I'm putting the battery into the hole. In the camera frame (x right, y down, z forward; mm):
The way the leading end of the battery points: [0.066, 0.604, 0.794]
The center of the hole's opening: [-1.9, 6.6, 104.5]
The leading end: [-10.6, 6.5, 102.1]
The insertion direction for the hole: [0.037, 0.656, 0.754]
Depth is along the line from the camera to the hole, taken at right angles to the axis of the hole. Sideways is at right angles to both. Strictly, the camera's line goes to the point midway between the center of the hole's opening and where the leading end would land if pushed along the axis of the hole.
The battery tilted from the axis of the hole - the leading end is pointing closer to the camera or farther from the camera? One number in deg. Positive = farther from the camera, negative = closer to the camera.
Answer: 3

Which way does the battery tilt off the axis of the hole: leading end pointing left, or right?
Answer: right

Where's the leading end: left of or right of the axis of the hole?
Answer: left
